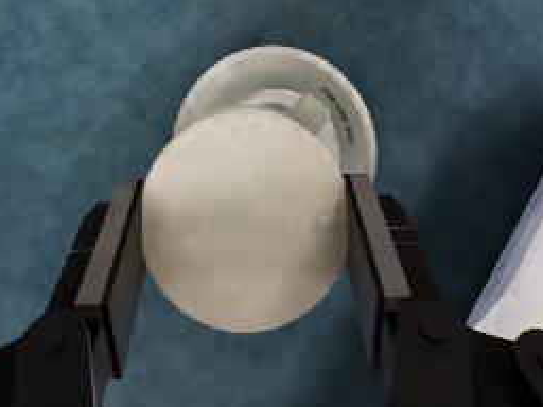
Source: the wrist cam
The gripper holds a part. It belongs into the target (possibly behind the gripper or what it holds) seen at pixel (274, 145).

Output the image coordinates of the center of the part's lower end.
(245, 196)
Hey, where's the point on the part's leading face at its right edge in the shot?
(336, 197)
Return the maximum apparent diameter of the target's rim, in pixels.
198 px
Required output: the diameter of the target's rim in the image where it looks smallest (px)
187 px
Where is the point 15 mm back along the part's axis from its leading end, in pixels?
(244, 214)
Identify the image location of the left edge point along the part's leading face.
(154, 196)
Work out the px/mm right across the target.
2.8
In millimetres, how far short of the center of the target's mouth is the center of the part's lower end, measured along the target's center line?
Hard to tell when looking along the axis: roughly 13 to 33 mm. A look from the side would settle it.
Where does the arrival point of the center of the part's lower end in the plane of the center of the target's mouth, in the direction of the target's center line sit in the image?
(244, 188)
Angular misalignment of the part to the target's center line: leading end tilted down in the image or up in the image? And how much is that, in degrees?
Up, 11.6°
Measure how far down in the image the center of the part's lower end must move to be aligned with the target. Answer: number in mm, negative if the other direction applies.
-14.3
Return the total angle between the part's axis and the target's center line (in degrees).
11.7°
